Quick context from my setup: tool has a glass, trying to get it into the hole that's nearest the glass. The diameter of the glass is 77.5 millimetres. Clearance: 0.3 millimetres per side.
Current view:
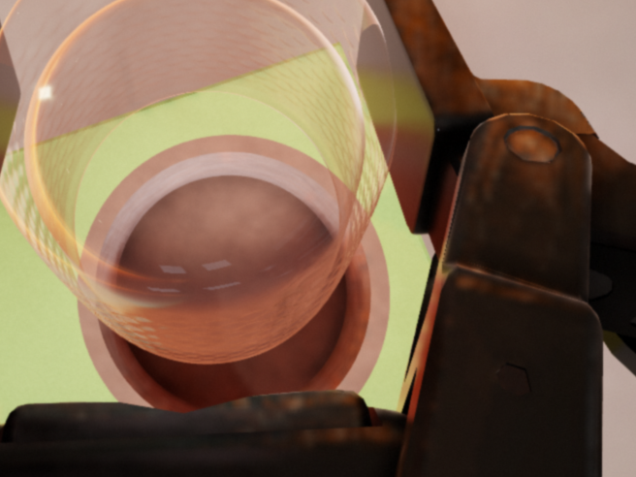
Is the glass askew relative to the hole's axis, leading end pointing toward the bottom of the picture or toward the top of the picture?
down
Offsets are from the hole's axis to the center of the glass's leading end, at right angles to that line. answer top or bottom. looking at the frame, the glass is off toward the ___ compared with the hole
top
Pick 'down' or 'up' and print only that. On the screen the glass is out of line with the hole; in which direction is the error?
up
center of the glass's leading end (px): (205, 215)
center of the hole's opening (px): (231, 286)
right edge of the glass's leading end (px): (348, 214)
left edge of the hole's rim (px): (95, 286)
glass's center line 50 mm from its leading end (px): (197, 166)
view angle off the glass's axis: 12°
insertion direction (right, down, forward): [0.06, 0.24, 0.97]
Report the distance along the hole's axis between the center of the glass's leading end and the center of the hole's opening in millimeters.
Hard to tell when looking along the axis: roughly 0 to 18 mm. A side view would settle it.
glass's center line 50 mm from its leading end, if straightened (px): (198, 184)
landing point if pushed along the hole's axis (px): (206, 220)
